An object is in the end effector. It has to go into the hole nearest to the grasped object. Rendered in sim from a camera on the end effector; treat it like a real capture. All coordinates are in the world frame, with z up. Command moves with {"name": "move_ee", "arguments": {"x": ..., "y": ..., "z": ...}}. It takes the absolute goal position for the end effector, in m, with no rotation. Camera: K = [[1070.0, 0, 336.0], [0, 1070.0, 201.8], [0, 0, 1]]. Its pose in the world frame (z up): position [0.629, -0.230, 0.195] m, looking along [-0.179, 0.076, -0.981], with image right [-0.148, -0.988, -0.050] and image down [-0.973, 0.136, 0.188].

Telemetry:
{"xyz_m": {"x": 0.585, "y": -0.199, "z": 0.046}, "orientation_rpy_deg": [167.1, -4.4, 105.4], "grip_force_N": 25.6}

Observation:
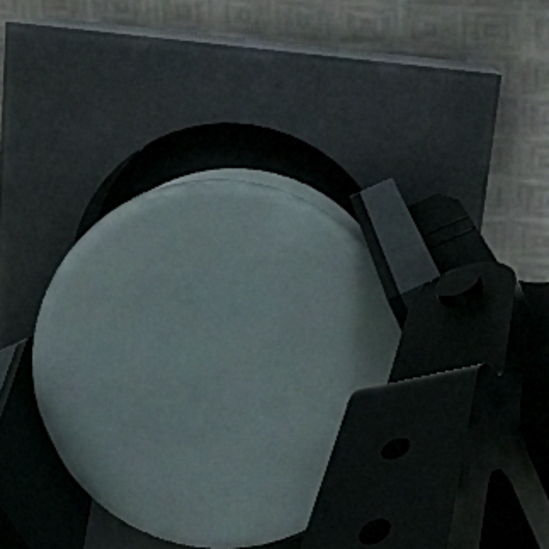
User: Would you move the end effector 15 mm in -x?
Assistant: {"name": "move_ee", "arguments": {"x": 0.570, "y": -0.199, "z": 0.046}}

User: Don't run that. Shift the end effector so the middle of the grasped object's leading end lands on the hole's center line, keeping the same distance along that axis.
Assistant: {"name": "move_ee", "arguments": {"x": 0.590, "y": -0.198, "z": 0.046}}

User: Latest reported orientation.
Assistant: [167.1, -4.4, 105.4]
